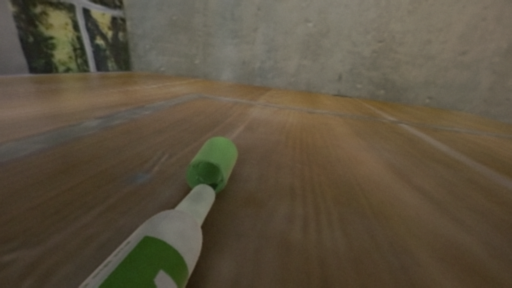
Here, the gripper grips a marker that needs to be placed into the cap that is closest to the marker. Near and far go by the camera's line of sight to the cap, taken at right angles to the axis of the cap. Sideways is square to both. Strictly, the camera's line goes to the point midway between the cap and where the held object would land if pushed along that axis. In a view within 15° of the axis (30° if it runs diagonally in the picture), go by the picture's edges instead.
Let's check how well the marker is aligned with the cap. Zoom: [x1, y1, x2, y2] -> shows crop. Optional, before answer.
[140, 130, 280, 270]
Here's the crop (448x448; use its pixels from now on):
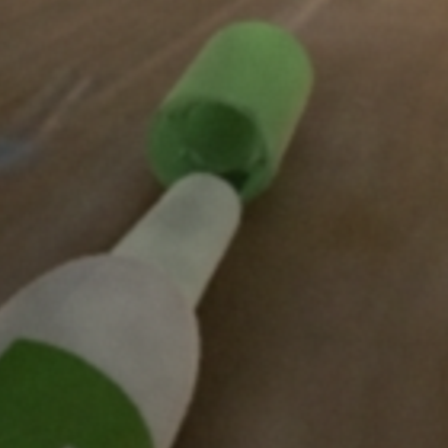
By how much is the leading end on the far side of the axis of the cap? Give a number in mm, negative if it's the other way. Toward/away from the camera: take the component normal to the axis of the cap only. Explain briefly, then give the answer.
Leading end at (236, 174), cap at (210, 152)
Gap along the axis ≈ 0.9 mm
Pushed straight in, it lands at (238, 170)
Its miss has a component of 3.2 px farther from the camera
Scale that way ≈ 7.34 px/mm
Offset = 3.2 / 7.34 = 0.4 mm
Final answer: 0.4
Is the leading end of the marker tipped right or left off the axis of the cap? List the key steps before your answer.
Leading end at (236, 174)
30 mm back along its center line: (102, 367)
If it were straight, that would be at (136, 378)
The difference has a component of 35.3 px left
At about 13.26 px/mm, that's 35.3 / 13.26 = 2.7 mm
Its back end leans asin(2.7 / 30) = 5° that way, so its leading end points right
Final answer: Right
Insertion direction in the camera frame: [0.07, -0.34, 0.94]
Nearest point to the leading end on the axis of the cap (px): (208, 156)
